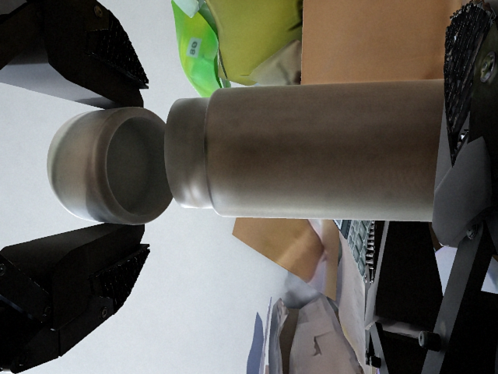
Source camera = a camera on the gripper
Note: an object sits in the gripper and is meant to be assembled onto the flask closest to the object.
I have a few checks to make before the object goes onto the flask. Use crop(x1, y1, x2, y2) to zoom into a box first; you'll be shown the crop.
crop(60, 30, 280, 250)
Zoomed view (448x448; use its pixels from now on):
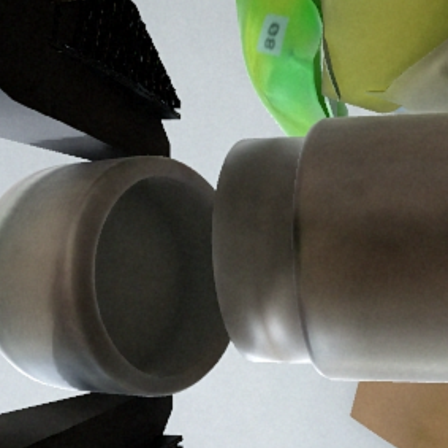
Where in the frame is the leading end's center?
(176, 277)
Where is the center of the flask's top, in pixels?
(255, 252)
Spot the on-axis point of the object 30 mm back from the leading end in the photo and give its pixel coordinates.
(91, 277)
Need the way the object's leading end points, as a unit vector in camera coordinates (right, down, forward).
[0.92, 0.03, -0.38]
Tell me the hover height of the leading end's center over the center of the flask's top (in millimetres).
23 mm
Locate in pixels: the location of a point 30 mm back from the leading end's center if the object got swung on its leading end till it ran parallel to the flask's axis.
(71, 278)
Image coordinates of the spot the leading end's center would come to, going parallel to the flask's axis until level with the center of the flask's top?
(262, 276)
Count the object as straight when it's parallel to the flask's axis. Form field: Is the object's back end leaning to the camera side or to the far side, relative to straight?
The back end leans 14° to the far side.
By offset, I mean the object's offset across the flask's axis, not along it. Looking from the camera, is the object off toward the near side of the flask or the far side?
Far side
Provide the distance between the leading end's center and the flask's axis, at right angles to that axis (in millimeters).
7 mm
